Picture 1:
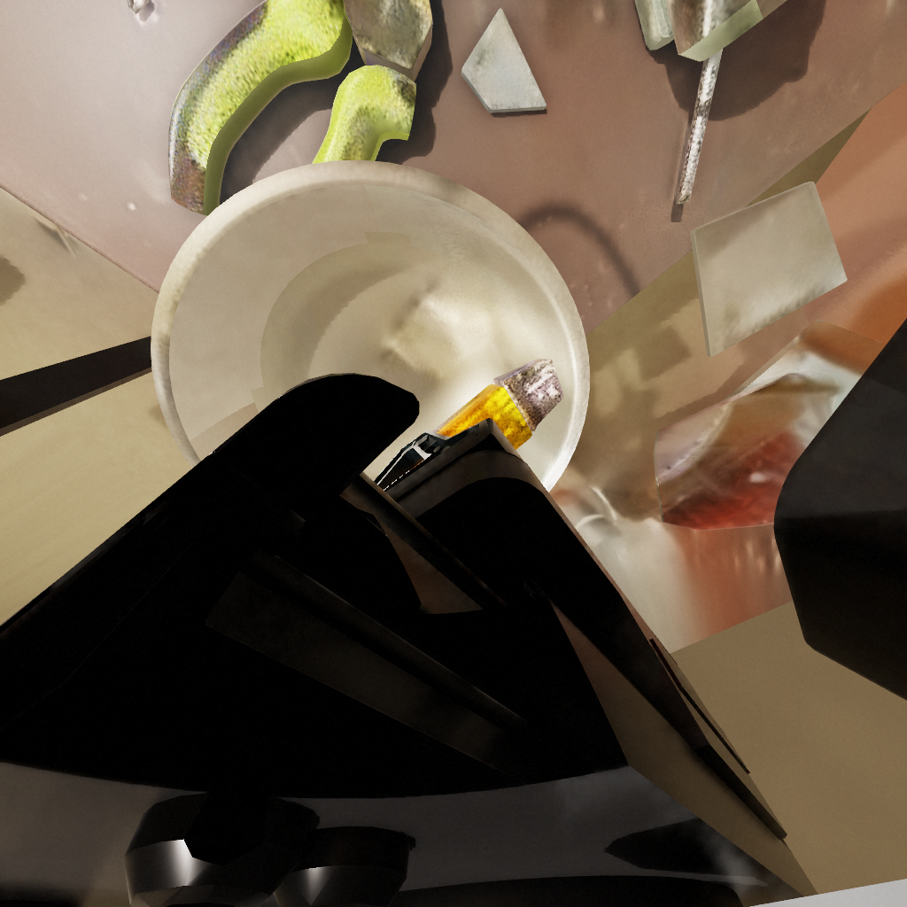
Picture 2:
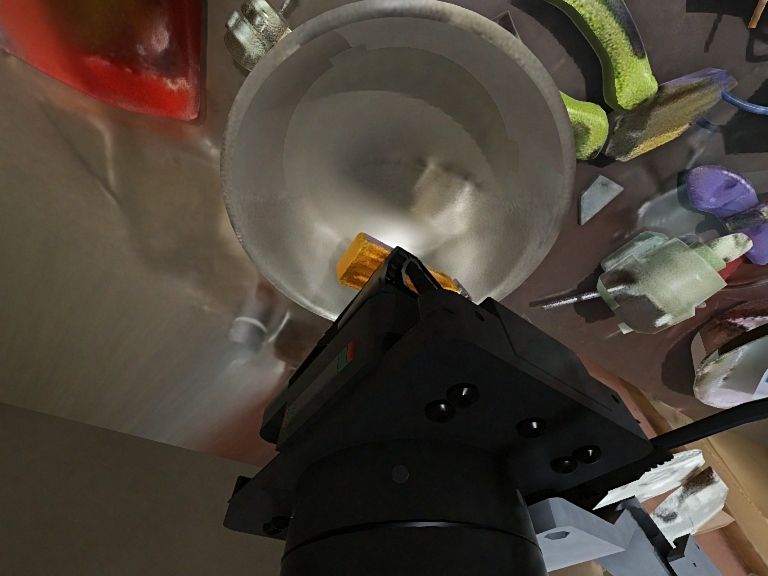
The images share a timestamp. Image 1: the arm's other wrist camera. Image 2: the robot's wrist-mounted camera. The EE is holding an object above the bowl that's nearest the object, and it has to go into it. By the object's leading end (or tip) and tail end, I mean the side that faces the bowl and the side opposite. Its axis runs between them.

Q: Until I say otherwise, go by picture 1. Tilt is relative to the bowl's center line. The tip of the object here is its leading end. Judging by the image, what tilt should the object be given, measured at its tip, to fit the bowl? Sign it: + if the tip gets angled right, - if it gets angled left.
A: 6.3°
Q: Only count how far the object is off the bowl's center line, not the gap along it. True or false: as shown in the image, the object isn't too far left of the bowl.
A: True
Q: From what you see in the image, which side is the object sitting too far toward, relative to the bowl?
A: The right
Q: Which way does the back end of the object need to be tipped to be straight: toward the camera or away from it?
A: The back end needs to be tipped away from the camera.
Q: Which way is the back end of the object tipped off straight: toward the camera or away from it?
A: The back end is tipped toward the camera.
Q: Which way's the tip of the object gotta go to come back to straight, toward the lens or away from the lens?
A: Toward
